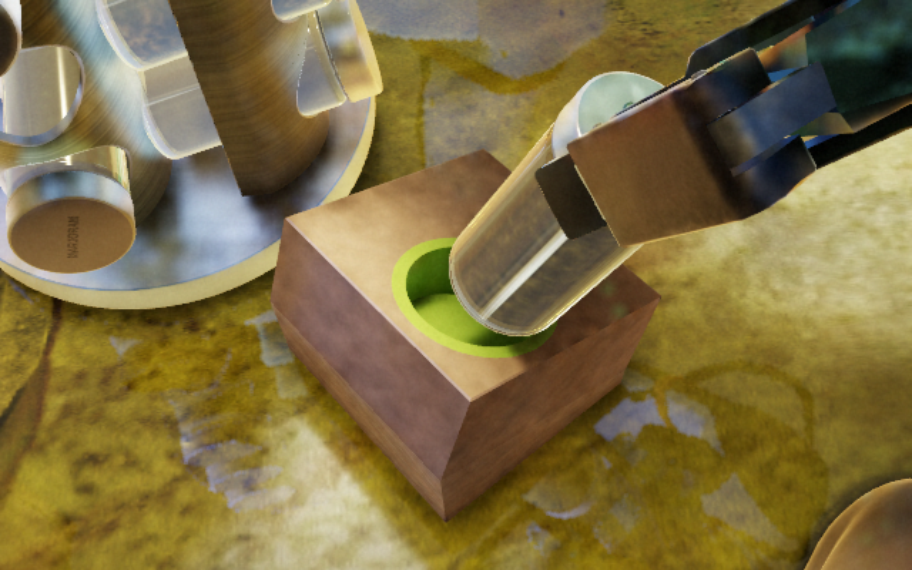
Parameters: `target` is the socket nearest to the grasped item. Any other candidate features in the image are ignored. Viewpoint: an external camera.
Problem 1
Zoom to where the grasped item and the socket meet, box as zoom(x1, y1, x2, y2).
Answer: zoom(290, 160, 590, 460)
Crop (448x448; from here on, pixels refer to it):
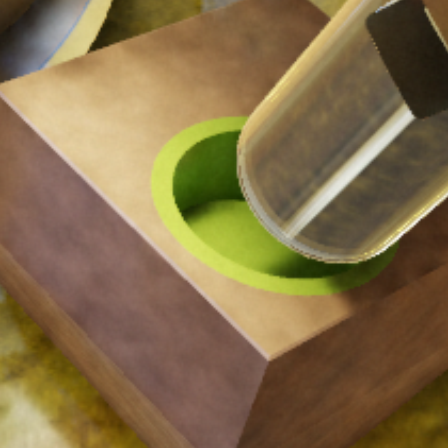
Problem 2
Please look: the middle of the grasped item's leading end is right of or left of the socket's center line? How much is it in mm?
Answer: 7.6 mm right
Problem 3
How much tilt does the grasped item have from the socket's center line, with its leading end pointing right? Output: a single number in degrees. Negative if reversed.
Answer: -14
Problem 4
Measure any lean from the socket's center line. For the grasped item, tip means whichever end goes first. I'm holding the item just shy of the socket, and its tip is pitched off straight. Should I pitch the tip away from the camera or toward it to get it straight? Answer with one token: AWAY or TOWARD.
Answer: TOWARD
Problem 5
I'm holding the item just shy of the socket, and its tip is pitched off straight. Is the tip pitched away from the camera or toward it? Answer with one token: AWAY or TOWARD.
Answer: AWAY
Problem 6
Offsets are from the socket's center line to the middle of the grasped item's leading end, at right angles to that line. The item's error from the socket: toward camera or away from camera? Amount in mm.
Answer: Away from camera, 3.2 mm.
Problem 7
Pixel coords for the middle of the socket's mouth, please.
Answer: (277, 201)
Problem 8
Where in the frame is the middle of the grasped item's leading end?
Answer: (319, 180)
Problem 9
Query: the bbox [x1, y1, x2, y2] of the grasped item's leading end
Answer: [234, 100, 401, 264]
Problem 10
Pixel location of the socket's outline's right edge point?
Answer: (378, 237)
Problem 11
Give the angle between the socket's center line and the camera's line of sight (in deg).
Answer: 49
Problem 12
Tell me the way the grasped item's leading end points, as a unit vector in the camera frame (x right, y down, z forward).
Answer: [-0.39, 0.43, 0.82]
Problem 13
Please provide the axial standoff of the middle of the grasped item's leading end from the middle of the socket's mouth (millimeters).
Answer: 7.4
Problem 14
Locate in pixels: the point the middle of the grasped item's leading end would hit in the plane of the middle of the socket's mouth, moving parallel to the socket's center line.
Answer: (311, 203)
